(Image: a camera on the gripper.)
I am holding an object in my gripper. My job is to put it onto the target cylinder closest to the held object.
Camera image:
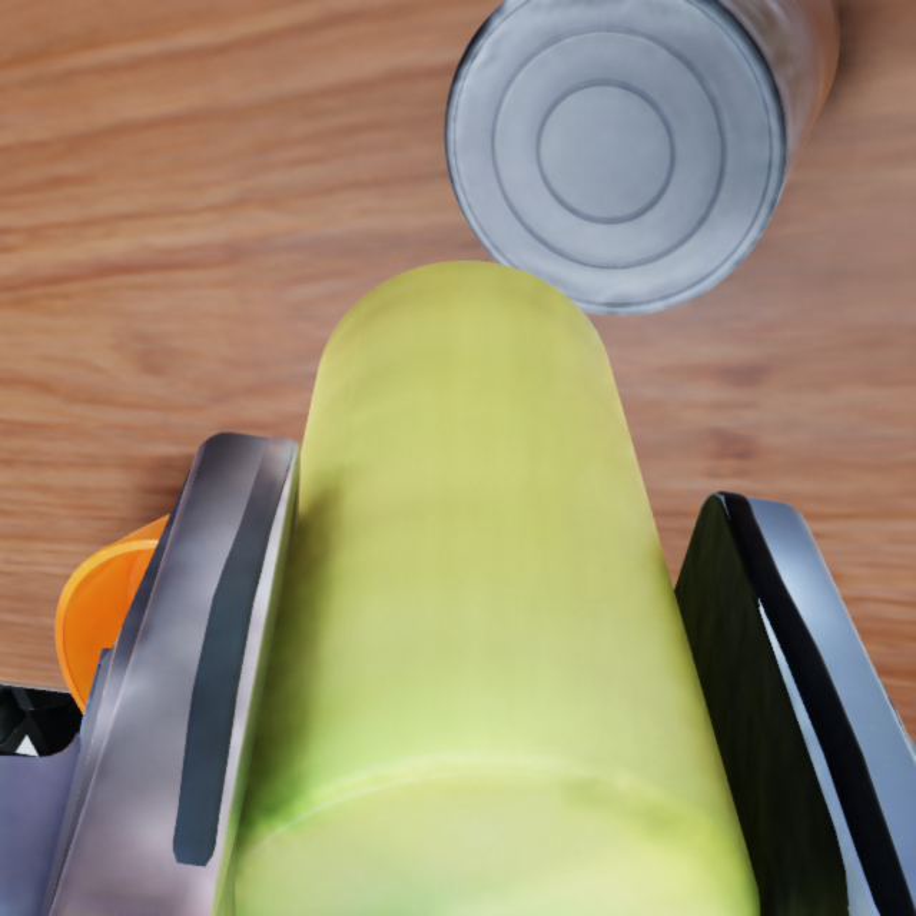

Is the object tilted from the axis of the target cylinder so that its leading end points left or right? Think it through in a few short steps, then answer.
Leading end at (464, 396)
50 mm back along its center line: (478, 796)
If it were straight, that would be at (173, 752)
The difference has a component of 290.4 px right
At about 14.89 px/mm, that's 290.4 / 14.89 = 19.5 mm
Its rear end leans asin(19.5 / 50) = 23° that way, so its leading end points left
Answer: left
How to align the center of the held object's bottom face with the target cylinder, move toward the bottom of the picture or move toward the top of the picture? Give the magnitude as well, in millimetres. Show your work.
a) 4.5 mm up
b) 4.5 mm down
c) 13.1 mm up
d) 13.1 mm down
Leading end at (464, 396), target cylinder at (604, 154)
Gap along the axis ≈ 40.7 mm
Pushed straight on, it lands at (581, 252)
Its miss has a component of 100.3 px toward the bottom of the picture
Scale that way ≈ 7.67 px/mm
Offset = 100.3 / 7.67 = 13.1 mm
Answer: c
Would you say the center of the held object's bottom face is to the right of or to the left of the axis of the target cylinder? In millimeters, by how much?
left, 2.1 mm
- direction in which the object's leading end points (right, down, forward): [-0.01, -0.54, 0.84]
